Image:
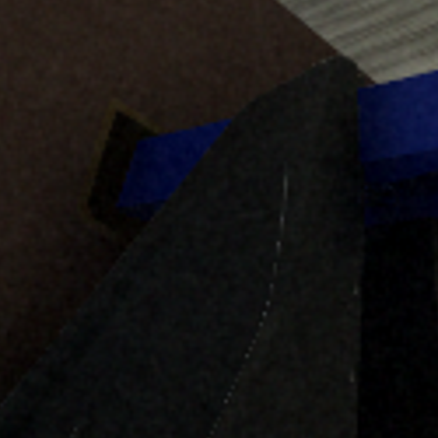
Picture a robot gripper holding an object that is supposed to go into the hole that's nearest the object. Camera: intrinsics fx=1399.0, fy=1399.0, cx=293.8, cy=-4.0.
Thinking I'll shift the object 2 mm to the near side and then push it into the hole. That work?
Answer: Not yet. That move goes the wrong way. Tilt the object's back end 2 deg toward the top of the picture, pivoting on its leading end. Move the object 2 mm to the far side. Then push it straight in.
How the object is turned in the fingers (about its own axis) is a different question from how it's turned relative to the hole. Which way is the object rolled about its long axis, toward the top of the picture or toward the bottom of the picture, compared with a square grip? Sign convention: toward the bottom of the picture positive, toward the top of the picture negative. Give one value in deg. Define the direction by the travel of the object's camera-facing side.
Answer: 1
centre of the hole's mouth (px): (150, 190)
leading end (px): (157, 195)
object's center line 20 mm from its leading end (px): (306, 169)
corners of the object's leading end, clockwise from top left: (136, 139), (200, 182), (179, 251), (112, 209)
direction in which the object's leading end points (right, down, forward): [-0.73, 0.21, 0.65]
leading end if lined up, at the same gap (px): (170, 185)
